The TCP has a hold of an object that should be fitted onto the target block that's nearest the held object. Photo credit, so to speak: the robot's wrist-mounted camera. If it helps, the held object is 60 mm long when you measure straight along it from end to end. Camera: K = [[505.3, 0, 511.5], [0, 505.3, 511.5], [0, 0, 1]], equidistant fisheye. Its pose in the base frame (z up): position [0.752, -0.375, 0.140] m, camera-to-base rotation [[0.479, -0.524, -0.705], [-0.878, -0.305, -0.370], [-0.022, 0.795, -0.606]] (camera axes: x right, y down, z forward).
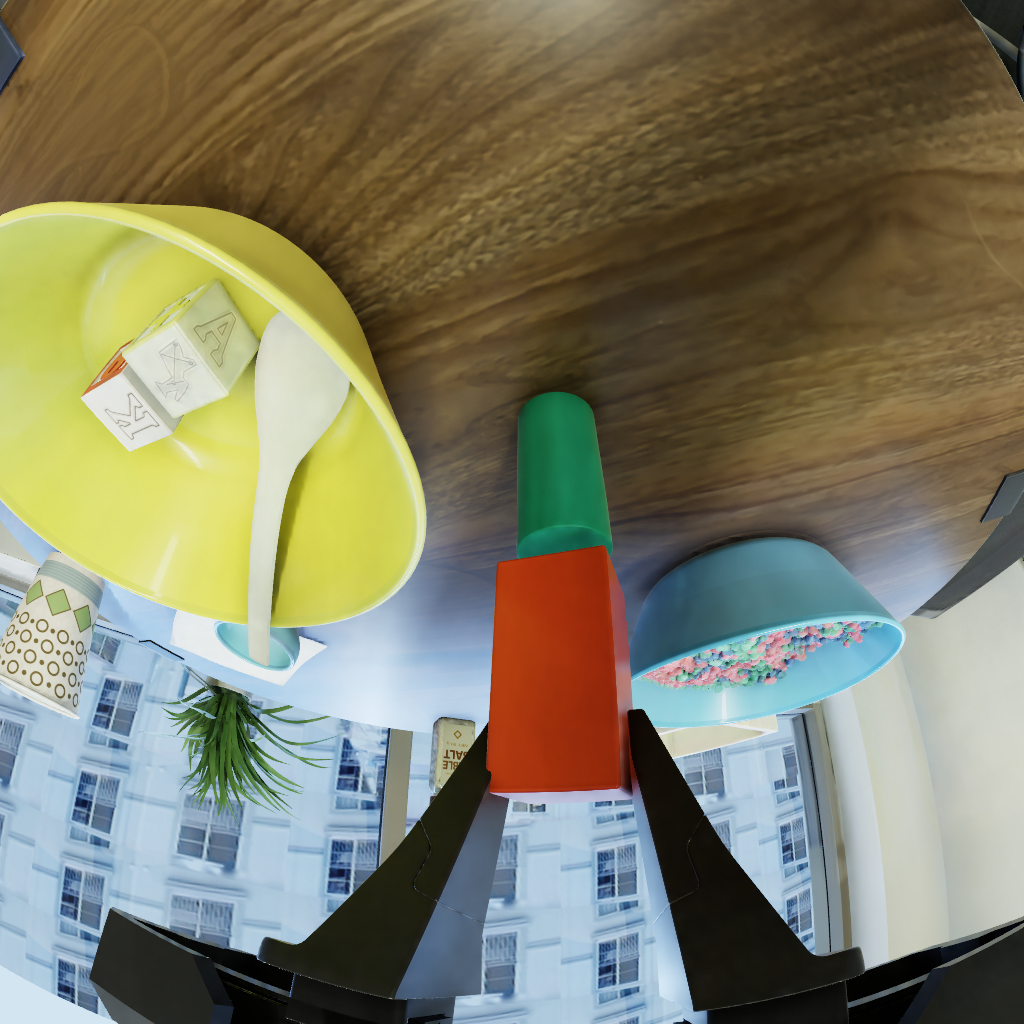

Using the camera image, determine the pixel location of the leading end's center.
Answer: (564, 579)
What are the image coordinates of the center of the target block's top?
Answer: (564, 553)
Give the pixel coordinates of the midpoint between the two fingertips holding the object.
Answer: (572, 719)
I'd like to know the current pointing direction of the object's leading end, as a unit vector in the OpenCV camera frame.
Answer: [0.03, -0.80, 0.60]
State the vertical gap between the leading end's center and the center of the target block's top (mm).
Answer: 10
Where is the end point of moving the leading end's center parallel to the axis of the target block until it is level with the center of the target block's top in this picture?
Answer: (563, 548)
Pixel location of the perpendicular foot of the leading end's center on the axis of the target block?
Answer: (566, 584)
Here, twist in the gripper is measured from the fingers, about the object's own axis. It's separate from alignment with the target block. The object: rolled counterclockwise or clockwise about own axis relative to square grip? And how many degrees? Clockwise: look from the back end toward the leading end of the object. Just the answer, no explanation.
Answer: 10° counterclockwise
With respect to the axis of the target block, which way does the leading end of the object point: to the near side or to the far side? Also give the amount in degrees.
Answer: 0°
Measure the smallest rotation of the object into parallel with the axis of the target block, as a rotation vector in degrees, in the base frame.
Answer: [0, 0, 0]
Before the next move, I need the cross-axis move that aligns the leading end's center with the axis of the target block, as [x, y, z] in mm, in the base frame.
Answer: [-2.4, -2.2, 0.0]
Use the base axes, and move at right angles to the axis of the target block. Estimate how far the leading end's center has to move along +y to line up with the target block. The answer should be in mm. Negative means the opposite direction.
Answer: -2
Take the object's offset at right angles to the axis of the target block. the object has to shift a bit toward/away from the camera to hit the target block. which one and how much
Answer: away, 3 mm
